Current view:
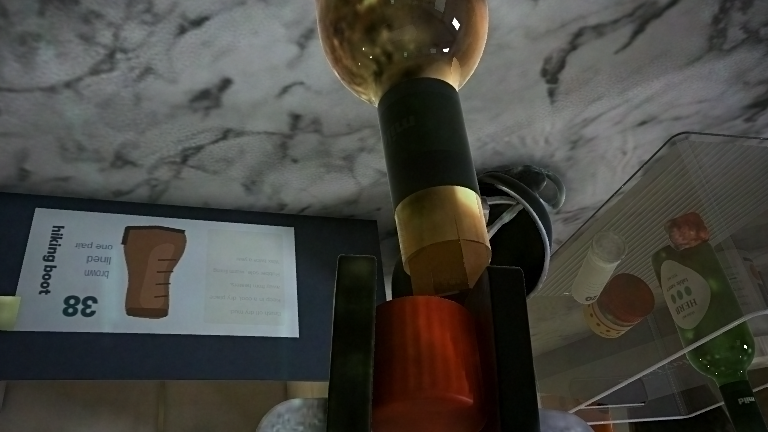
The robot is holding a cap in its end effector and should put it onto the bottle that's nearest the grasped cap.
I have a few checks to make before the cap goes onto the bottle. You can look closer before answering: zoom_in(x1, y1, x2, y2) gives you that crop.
zoom_in(270, 122, 580, 432)
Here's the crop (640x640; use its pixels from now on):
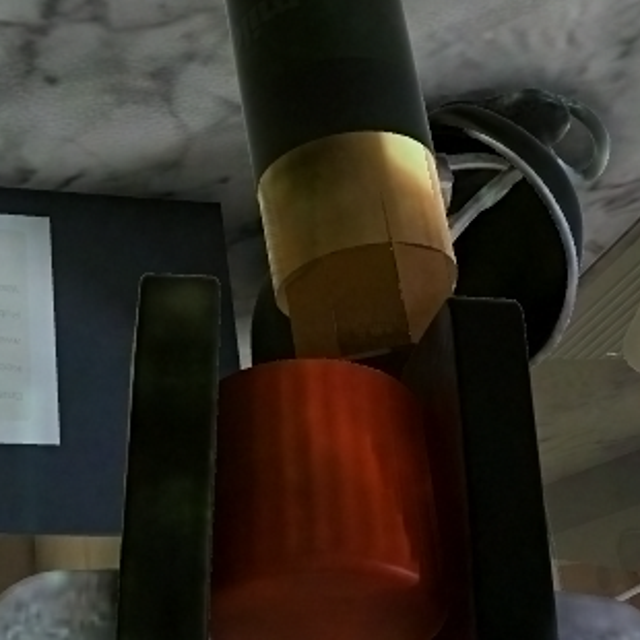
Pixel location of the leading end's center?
(305, 421)
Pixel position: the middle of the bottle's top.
(385, 380)
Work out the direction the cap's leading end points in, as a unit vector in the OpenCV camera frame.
[-0.03, -0.76, 0.65]
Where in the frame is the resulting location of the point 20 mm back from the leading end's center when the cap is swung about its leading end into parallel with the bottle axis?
(337, 629)
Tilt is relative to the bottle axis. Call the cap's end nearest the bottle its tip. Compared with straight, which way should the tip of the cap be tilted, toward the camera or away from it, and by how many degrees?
Toward the camera, 11°
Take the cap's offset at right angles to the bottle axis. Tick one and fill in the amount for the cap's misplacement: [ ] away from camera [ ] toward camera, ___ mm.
Toward camera, 9.3 mm
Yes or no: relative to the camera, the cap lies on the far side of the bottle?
No
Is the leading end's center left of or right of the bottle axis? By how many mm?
Left, 8.8 mm
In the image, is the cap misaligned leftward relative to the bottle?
Yes
